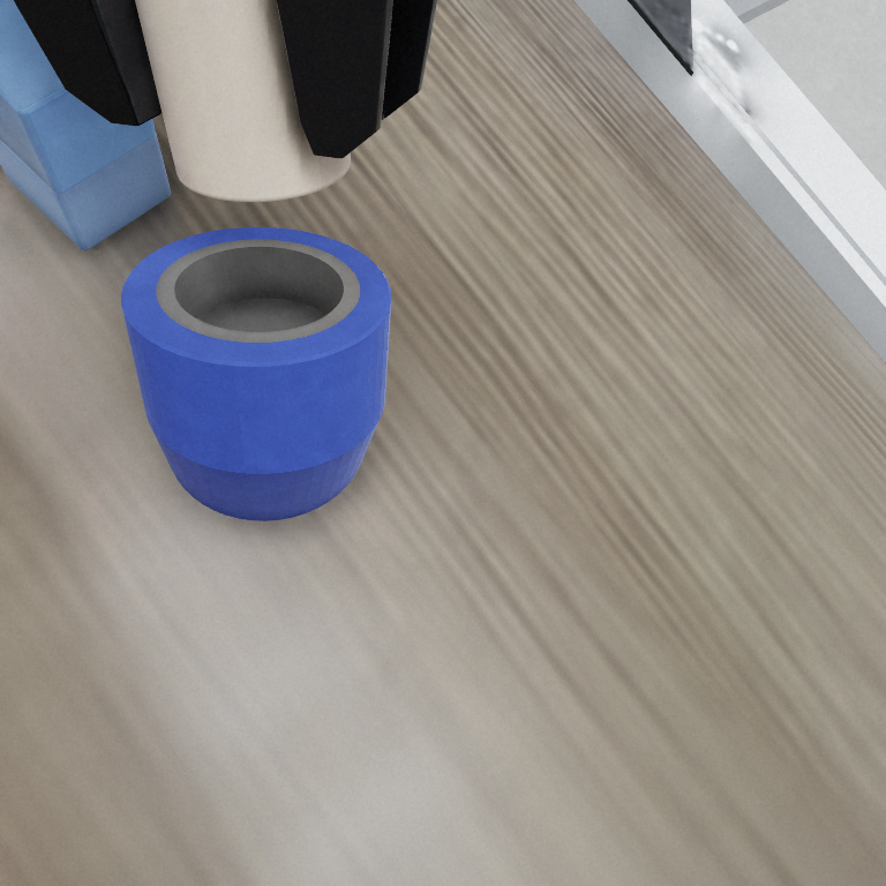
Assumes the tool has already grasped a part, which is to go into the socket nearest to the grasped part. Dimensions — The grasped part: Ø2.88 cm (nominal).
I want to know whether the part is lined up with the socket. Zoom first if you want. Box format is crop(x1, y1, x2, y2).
crop(30, 0, 580, 550)
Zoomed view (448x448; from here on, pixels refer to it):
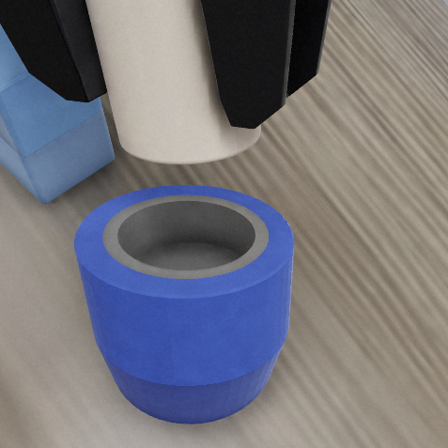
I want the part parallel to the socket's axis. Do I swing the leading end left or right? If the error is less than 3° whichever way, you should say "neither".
left
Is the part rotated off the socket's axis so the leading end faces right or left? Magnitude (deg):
5° right
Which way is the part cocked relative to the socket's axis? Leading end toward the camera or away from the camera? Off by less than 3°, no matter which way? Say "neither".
neither
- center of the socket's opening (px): [188, 232]
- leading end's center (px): [191, 137]
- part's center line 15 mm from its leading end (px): [179, 58]
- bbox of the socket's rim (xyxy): [117, 200, 254, 270]
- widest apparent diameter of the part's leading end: 141 px
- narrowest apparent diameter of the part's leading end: 53 px
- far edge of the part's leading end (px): [190, 112]
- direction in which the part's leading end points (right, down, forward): [-0.01, 0.74, 0.67]
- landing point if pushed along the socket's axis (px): [197, 233]
